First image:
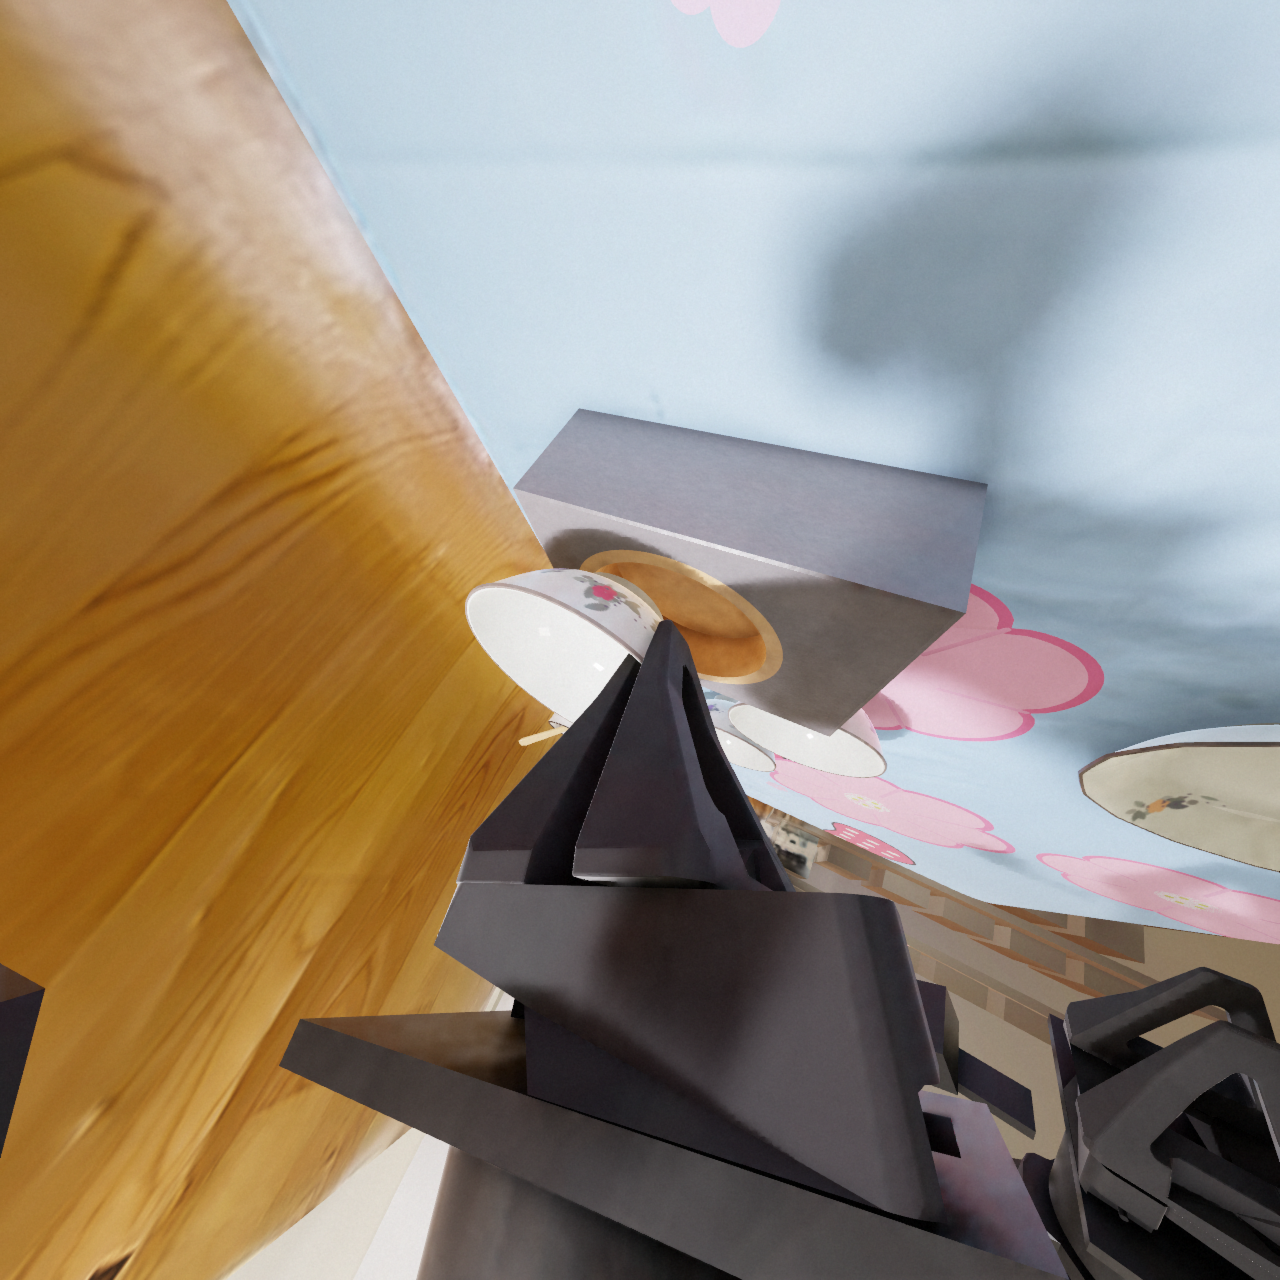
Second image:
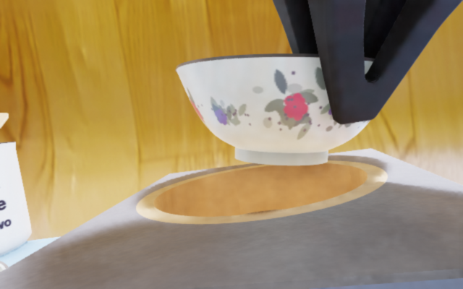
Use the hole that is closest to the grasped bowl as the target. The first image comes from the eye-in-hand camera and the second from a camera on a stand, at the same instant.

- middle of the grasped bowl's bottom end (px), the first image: [620, 610]
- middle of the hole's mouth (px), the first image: [673, 627]
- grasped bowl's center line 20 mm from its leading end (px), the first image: [595, 646]
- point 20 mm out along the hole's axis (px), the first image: [652, 667]
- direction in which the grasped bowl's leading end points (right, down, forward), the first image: [0.46, -0.73, 0.51]
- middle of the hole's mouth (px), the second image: [257, 183]
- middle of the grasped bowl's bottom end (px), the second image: [280, 158]
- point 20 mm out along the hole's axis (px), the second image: [250, 131]
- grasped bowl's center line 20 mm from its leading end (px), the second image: [281, 112]
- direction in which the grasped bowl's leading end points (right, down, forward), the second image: [-0.02, 1.00, 0.09]
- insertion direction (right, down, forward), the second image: [0.15, 0.99, 0.08]
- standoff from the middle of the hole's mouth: 5.6 mm
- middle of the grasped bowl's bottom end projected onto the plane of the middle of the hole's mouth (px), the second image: [282, 170]
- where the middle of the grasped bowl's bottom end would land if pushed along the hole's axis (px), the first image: [626, 599]
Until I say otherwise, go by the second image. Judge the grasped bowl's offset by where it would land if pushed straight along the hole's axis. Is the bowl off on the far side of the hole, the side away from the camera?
Yes
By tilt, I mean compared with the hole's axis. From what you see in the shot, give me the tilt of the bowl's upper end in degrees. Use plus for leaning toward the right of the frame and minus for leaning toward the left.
9.5°
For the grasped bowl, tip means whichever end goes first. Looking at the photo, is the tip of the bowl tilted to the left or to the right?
To the left.
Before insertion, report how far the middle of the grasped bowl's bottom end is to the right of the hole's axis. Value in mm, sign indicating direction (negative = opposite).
10.5
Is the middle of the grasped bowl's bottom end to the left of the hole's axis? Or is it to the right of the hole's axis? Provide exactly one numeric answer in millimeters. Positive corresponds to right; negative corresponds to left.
10.5
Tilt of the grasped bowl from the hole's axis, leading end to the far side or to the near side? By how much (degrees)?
0.0°
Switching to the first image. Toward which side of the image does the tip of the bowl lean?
Right
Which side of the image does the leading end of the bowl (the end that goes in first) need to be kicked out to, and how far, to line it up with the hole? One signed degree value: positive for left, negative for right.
3.7°
